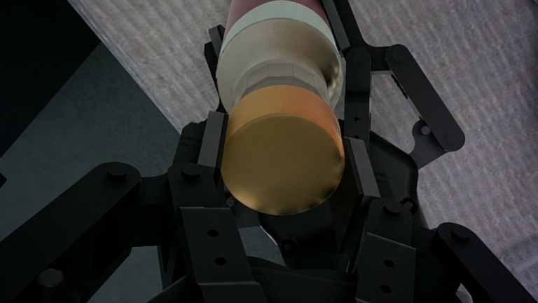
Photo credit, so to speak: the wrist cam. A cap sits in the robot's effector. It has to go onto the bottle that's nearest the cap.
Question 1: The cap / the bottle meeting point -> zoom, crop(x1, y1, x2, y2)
crop(210, 50, 390, 230)
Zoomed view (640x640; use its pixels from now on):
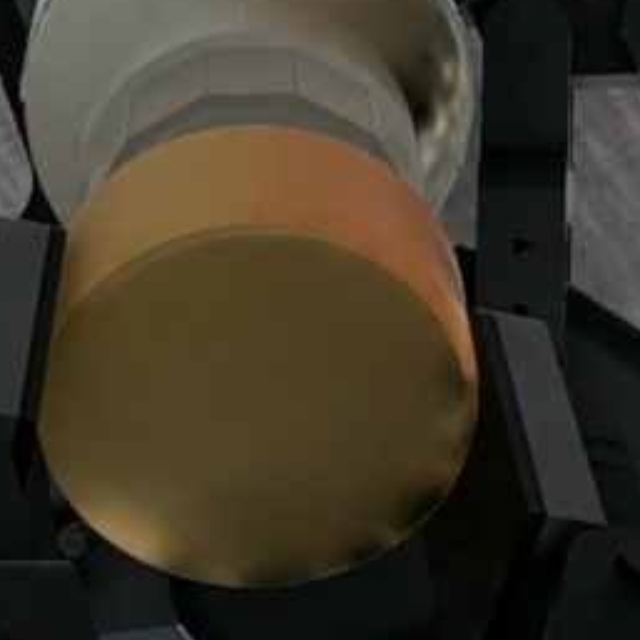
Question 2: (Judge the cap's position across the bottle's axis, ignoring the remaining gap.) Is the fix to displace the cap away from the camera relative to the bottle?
No
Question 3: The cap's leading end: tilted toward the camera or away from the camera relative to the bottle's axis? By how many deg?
4 degrees toward
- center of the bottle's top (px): [252, 250]
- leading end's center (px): [253, 313]
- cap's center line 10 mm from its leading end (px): [255, 367]
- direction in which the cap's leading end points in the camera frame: [0.00, -0.53, 0.85]
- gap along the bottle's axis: 13.0 mm
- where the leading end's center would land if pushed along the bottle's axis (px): [251, 256]
